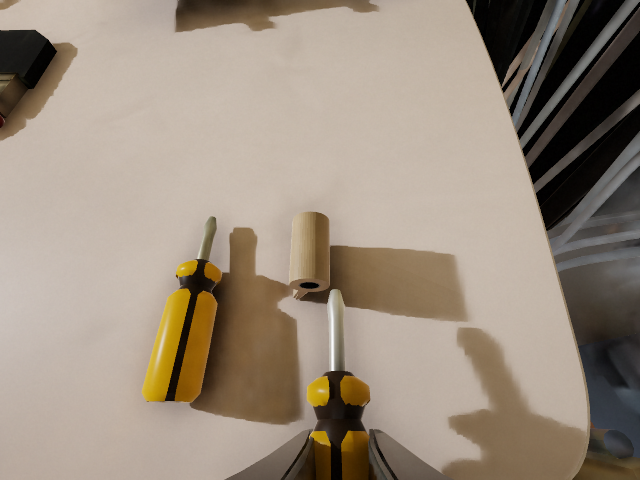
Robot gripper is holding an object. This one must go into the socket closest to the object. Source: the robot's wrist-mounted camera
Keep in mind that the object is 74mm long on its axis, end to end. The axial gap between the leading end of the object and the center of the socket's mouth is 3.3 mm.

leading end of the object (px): (335, 291)
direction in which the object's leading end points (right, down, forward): [0.00, -0.82, 0.57]
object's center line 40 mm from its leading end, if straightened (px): (337, 439)
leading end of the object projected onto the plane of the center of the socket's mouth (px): (335, 281)
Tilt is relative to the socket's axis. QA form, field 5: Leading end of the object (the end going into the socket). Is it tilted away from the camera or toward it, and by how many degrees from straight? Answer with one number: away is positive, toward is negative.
6.8°
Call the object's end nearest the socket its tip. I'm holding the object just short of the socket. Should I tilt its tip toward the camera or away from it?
Toward the camera.
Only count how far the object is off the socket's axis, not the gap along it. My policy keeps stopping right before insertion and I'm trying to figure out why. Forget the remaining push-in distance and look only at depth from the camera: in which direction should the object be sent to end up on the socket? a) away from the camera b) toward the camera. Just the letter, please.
a
